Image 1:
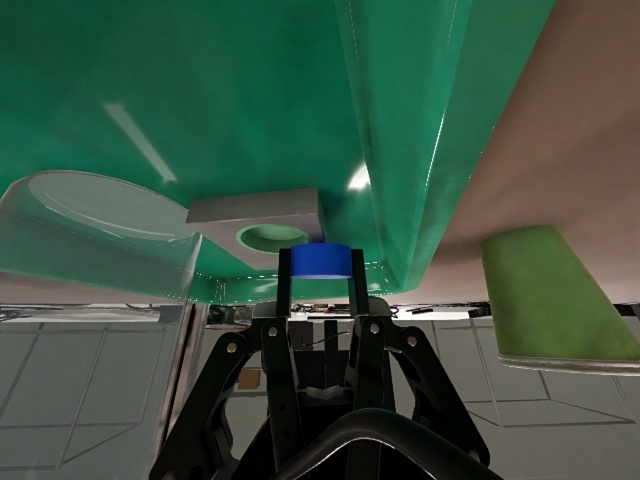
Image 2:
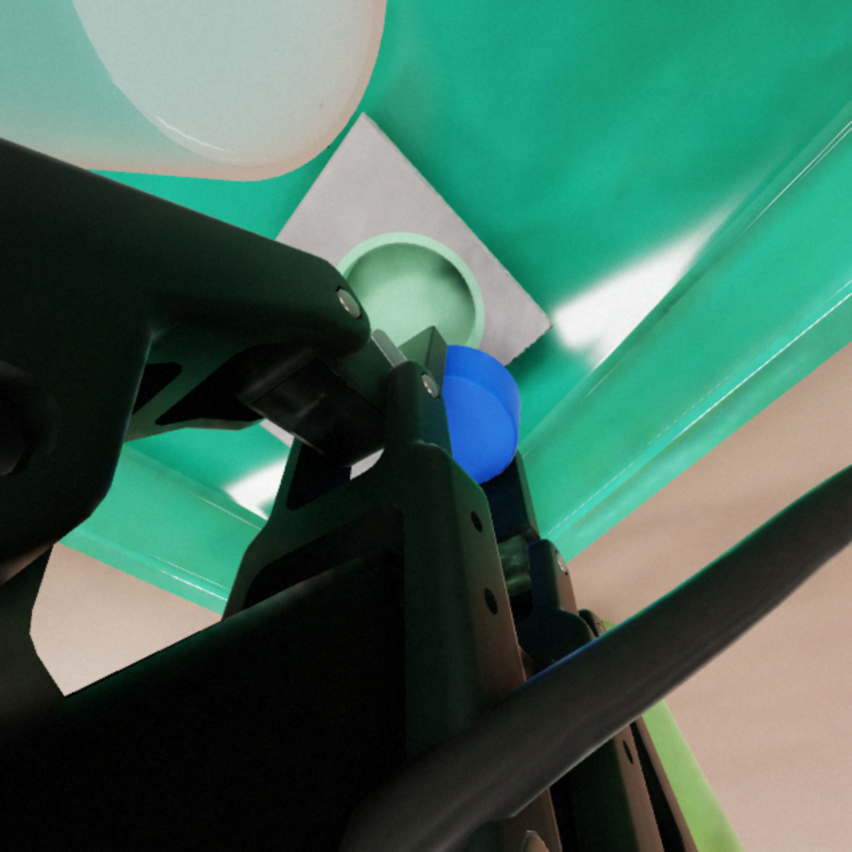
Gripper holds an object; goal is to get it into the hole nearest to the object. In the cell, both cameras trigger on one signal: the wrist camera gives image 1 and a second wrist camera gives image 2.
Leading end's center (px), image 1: (320, 249)
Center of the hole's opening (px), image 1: (275, 241)
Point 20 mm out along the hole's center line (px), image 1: (272, 272)
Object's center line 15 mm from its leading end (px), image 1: (320, 273)
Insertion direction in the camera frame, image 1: [-0.01, -0.91, 0.40]
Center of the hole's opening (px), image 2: (403, 321)
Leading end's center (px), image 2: (456, 404)
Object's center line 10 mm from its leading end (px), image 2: (450, 422)
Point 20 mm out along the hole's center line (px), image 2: (393, 342)
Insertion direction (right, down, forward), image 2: [0.08, -0.49, 0.87]
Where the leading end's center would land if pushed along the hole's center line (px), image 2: (456, 396)
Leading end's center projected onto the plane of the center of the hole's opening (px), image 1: (320, 242)

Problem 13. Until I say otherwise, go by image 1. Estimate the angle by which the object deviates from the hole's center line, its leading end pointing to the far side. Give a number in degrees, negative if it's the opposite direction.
-10

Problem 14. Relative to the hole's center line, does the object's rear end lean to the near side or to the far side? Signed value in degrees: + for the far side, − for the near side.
10
